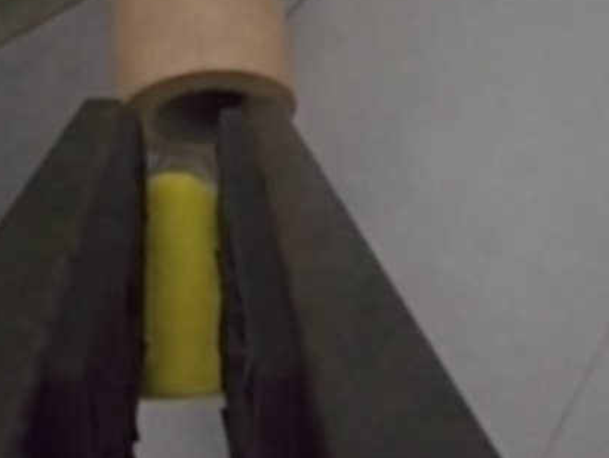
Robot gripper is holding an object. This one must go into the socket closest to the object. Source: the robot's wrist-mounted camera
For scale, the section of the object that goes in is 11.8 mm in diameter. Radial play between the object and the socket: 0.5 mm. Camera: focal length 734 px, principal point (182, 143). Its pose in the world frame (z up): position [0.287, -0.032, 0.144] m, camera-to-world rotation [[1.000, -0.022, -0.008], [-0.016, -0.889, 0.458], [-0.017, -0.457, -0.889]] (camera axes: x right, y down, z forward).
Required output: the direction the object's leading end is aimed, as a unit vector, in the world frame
[-0.06, 0.99, 0.12]
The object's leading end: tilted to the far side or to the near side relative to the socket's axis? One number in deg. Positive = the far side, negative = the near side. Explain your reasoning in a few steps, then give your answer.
Leading end at (170, 175)
20 mm back along its center line: (184, 356)
If it were straight, that would be at (183, 352)
The difference has a component of 4.6 px to the far side
At about 1.98 px/mm, that's 4.6 / 1.98 = 2.3 mm
Its back end leans asin(2.3 / 20) = 7° that way, so its leading end points to the near side
Answer: -7
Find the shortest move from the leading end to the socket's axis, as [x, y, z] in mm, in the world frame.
[4.8, 0.3, 1.2]
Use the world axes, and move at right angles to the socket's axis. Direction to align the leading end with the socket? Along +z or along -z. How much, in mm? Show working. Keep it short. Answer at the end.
Move right ≈ 4.8 mm, along [1.00, 0.05, 0.03]
Move to the far side ≈ -1.0 mm, along [0.03, 0.00, -1.00]
z: 4.8 × 0.03 + -1.0 × -1.0 = 1.1 mm
Answer: +z, 1.1 mm
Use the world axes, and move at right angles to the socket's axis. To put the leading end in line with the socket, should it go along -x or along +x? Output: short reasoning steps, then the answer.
Move right ≈ 4.8 mm, along [1.00, 0.05, 0.03]
Move to the far side ≈ -1.0 mm, along [0.03, 0.00, -1.00]
x: 4.8 × 1.0 + -1.0 × 0.03 = 4.8 mm
Answer: +x
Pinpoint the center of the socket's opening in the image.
(207, 118)
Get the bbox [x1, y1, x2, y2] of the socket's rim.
[154, 89, 261, 143]
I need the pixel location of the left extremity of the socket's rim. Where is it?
(153, 122)
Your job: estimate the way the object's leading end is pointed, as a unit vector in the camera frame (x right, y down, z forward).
[-0.08, -0.93, 0.35]
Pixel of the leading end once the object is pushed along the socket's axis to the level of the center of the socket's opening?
(167, 125)
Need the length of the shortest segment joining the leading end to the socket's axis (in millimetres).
5.0 mm
